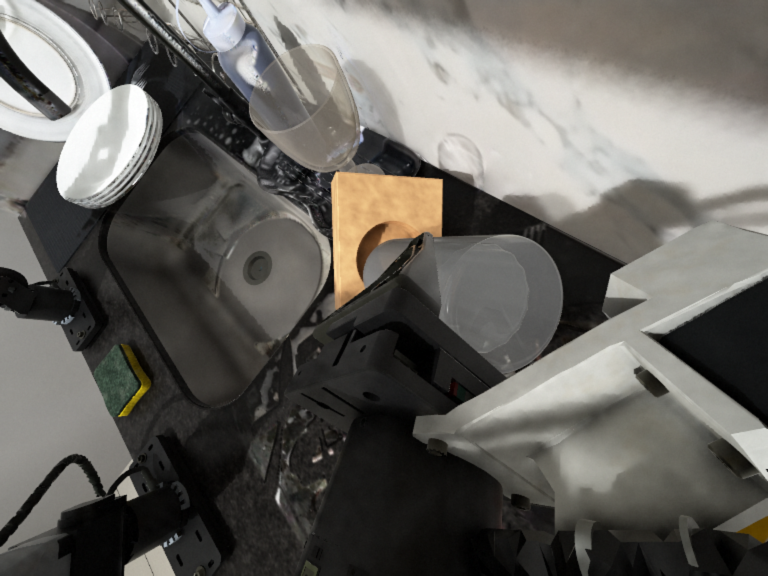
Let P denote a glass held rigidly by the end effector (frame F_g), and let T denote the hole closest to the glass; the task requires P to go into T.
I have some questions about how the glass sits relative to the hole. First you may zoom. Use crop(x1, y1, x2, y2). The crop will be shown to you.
crop(290, 200, 510, 420)
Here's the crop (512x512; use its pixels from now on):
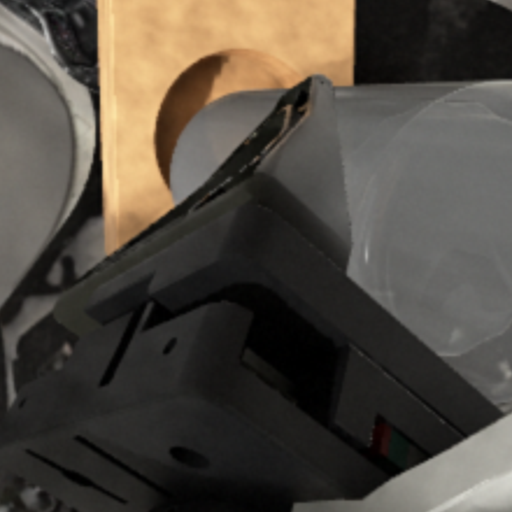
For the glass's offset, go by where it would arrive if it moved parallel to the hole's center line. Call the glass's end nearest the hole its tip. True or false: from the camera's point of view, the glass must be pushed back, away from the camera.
False
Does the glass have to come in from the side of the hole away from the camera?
Yes
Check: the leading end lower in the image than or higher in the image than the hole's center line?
lower
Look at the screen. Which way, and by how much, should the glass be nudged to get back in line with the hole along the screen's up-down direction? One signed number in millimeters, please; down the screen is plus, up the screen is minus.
-13.3 mm
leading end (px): (252, 175)
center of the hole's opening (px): (242, 139)
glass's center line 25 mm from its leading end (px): (276, 182)
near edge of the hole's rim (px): (155, 126)
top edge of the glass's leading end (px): (266, 90)
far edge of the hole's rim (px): (322, 152)
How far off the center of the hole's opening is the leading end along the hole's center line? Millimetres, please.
Hard to tell from this far: about 0 to 26 mm. A closer look would help.
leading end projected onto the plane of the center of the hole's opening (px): (243, 173)
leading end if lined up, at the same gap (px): (251, 140)
